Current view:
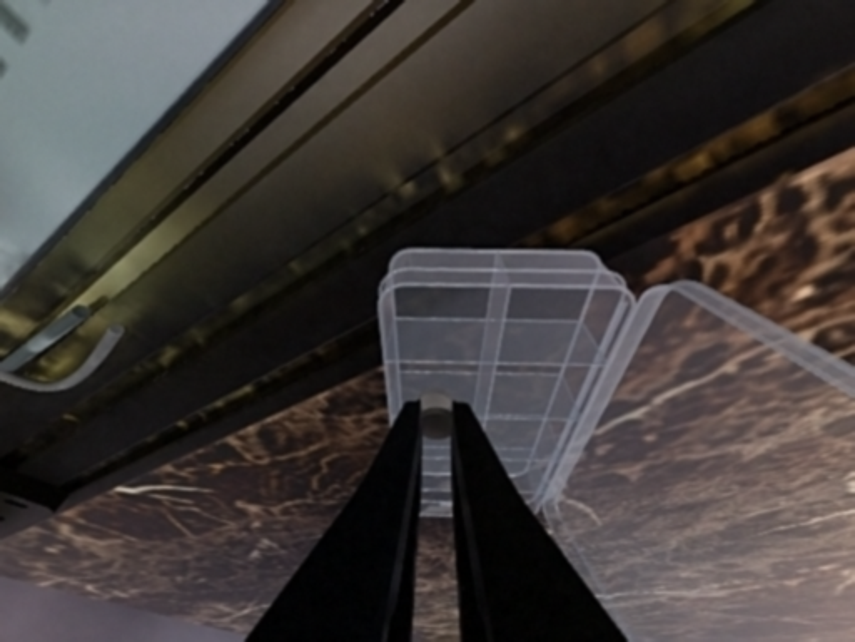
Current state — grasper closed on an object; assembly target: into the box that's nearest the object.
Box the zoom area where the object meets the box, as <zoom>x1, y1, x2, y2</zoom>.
<zoom>320, 300, 530, 510</zoom>
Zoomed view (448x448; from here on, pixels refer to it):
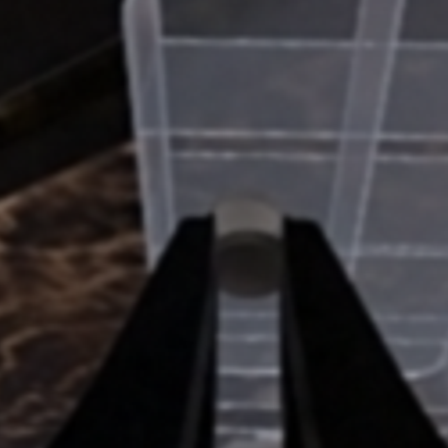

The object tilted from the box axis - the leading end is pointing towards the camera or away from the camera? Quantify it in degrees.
away, 3.9 degrees

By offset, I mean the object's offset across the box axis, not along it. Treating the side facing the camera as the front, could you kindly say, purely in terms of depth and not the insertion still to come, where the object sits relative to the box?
Behind it

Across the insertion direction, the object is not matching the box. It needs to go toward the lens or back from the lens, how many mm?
Toward the lens, 8 mm.

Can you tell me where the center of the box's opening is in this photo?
(253, 196)

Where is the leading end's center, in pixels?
(249, 251)

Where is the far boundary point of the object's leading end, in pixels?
(249, 277)

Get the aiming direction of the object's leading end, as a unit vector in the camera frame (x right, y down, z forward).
[0.04, -0.55, 0.83]

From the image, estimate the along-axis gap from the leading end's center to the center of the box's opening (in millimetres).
3 mm

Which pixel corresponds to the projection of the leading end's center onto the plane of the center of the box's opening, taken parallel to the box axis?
(249, 234)
